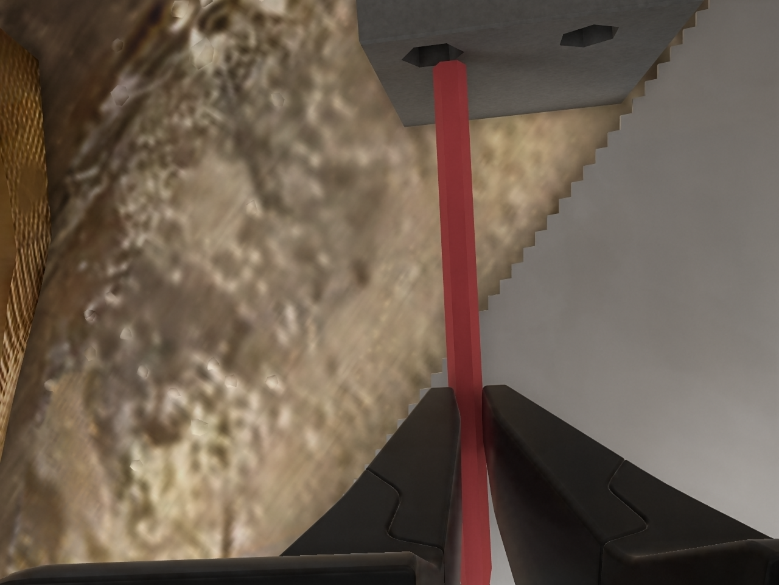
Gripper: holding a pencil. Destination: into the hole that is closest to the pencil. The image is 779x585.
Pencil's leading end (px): (449, 66)
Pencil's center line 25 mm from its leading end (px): (456, 204)
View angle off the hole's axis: 70.8 degrees
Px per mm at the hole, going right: 5.6
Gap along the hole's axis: 2 mm
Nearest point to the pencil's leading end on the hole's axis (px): (433, 67)
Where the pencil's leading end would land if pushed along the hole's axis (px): (448, 54)
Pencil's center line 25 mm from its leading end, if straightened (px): (459, 205)
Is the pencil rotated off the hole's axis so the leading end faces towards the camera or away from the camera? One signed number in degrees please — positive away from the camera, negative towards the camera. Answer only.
3.4
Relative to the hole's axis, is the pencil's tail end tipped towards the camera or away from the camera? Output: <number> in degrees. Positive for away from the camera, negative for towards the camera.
-3.4
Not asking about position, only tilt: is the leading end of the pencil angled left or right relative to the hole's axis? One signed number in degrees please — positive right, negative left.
1.2
